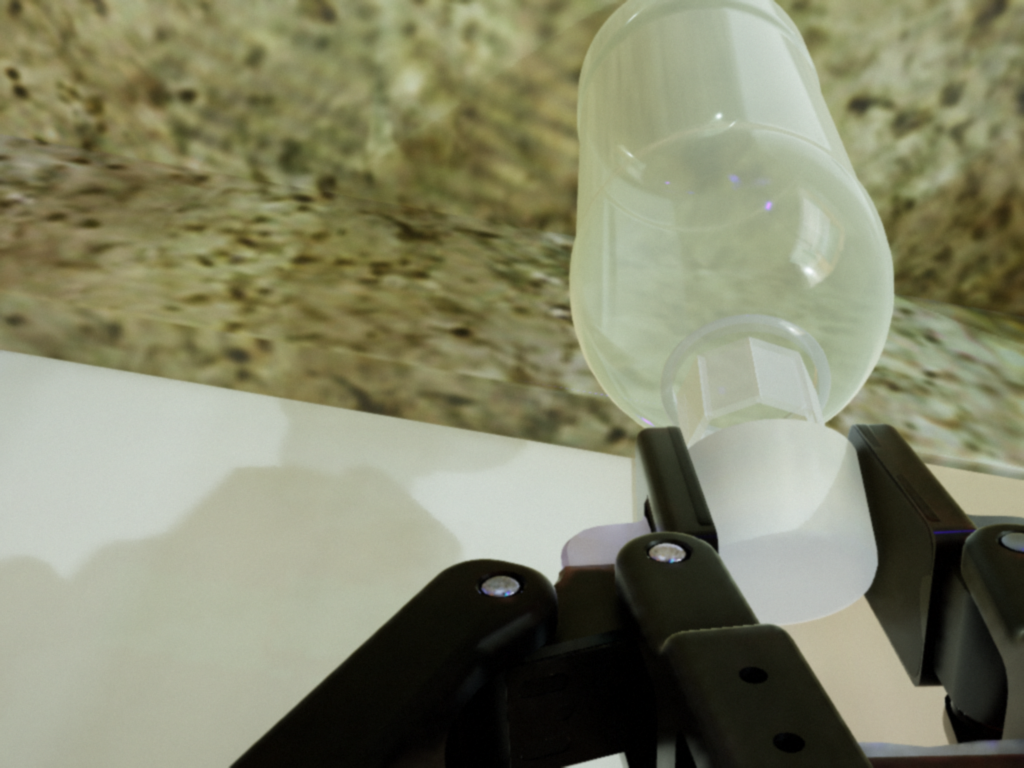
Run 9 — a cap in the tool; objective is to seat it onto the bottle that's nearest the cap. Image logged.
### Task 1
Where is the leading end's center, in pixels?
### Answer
[763, 473]
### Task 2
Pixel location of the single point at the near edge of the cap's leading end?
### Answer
[754, 419]
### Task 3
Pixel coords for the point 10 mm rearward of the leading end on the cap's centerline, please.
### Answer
[773, 530]
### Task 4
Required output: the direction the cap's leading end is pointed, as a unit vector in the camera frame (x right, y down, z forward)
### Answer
[0.01, -0.78, 0.63]
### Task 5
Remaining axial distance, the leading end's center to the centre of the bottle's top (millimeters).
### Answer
4.7 mm
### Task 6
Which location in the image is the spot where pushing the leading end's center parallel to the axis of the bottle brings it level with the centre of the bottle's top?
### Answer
[760, 453]
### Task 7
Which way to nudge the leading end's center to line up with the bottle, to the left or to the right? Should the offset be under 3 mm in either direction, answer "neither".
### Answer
neither
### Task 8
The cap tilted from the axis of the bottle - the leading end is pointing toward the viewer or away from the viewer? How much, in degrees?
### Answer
16 degrees toward
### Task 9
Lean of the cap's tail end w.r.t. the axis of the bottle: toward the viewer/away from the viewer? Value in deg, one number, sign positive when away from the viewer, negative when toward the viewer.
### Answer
16
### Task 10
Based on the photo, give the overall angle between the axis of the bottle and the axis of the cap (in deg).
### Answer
16
